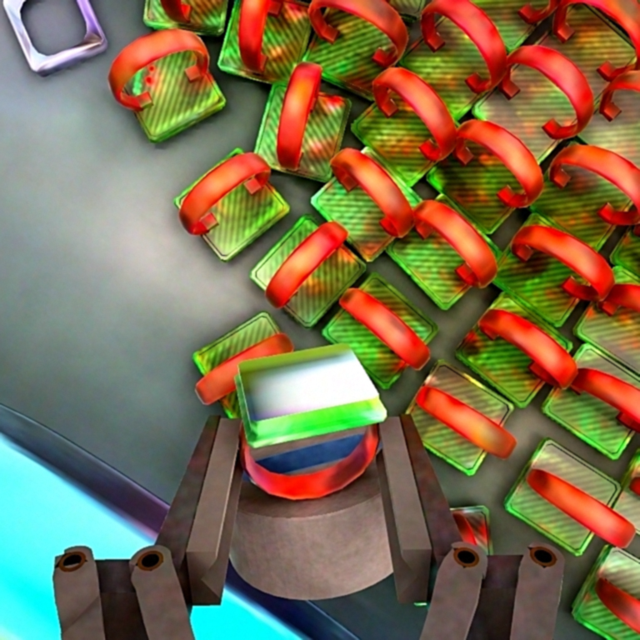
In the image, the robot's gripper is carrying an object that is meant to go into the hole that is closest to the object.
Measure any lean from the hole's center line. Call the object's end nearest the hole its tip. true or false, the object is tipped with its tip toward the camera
false
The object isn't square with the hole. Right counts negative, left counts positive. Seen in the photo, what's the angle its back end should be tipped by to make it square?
3.0°
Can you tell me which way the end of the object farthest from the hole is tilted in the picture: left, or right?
Right
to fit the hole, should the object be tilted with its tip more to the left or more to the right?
right
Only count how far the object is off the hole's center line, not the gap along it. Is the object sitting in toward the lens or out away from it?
in
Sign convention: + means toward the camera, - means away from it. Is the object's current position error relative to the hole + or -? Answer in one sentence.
The error is +.
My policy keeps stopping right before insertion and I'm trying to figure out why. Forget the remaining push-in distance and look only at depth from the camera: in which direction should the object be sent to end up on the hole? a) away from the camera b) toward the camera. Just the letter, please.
a
